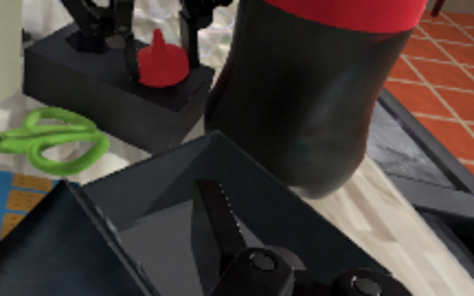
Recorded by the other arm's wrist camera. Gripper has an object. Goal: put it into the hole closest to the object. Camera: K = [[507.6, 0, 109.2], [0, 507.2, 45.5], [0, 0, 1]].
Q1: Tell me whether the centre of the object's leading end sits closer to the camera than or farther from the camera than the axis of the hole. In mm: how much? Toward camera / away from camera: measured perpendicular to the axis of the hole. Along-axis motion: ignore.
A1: Hard to tell from this view: somewhere between 19.0 mm closer and 5.0 mm closer. I'd look again from closer, or from another side.
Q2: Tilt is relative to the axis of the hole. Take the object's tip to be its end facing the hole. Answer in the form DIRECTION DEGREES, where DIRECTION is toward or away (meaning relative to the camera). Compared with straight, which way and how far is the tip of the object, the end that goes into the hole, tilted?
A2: away 5
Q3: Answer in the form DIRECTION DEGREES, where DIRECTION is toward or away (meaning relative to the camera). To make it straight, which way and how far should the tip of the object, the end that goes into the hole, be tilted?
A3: toward 5
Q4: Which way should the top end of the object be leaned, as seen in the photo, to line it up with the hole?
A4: Right
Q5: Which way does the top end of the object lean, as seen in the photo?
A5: Left
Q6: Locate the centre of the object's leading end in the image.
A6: (161, 70)
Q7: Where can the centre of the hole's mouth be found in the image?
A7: (161, 69)
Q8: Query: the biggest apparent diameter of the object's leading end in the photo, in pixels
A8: 55 px
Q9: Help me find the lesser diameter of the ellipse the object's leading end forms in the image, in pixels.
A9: 30 px
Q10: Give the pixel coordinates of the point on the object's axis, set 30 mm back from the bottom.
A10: (157, 35)
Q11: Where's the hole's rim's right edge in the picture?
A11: (190, 75)
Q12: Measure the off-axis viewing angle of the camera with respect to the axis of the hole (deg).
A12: 60°
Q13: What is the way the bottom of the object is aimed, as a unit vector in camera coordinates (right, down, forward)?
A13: [0.15, 0.85, 0.50]
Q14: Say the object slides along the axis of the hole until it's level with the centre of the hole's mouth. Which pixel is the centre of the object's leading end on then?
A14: (160, 78)
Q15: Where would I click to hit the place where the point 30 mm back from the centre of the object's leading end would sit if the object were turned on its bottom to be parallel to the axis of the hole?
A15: (168, 34)
